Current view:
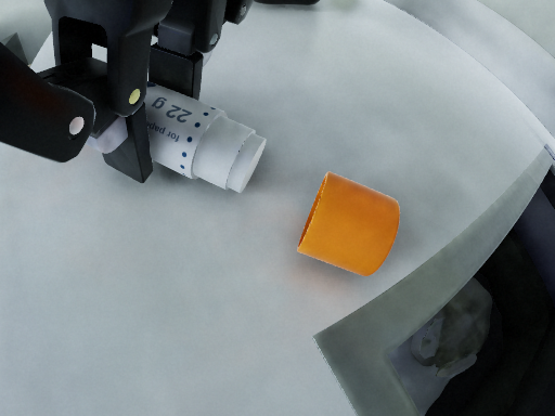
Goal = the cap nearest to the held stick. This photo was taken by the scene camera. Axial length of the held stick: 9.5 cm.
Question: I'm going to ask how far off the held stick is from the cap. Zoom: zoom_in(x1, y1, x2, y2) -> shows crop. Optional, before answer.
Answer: zoom_in(110, 90, 360, 340)
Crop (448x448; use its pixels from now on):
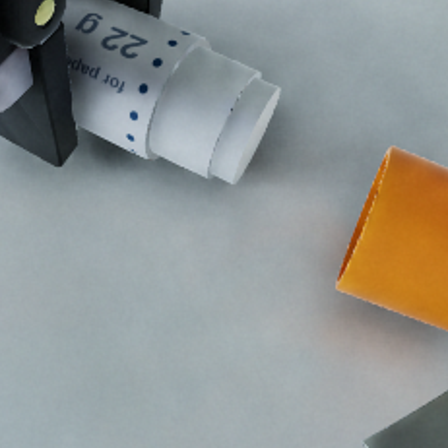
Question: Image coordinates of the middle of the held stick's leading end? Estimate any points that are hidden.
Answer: (257, 136)
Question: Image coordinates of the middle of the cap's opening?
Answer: (363, 216)
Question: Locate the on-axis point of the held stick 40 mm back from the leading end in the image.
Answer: (91, 60)
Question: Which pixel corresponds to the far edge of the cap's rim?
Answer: (361, 213)
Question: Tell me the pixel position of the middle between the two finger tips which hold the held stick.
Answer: (72, 90)
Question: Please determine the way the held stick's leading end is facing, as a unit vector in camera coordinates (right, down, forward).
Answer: [0.90, 0.43, 0.05]
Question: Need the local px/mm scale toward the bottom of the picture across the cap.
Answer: 5.6
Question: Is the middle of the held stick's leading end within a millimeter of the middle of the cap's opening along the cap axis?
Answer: no
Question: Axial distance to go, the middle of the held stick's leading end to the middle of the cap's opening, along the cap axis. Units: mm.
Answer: 25 mm
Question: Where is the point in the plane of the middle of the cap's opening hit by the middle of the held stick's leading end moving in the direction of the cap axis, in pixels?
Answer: (374, 180)
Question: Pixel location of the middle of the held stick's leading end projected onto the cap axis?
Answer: (235, 167)
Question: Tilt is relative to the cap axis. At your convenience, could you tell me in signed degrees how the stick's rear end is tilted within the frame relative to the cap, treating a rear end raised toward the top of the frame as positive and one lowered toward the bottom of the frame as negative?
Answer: +4.8°
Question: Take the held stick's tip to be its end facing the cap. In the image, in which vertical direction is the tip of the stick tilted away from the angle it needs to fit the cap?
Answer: Down
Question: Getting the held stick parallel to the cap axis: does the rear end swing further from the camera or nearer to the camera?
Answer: further
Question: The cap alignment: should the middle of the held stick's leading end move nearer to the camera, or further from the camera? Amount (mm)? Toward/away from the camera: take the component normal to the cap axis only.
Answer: Unclear from this view: somewhere between 12 mm nearer and 10 mm further. A closer look or another angle would help.
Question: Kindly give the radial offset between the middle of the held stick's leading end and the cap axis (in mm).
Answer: 11 mm
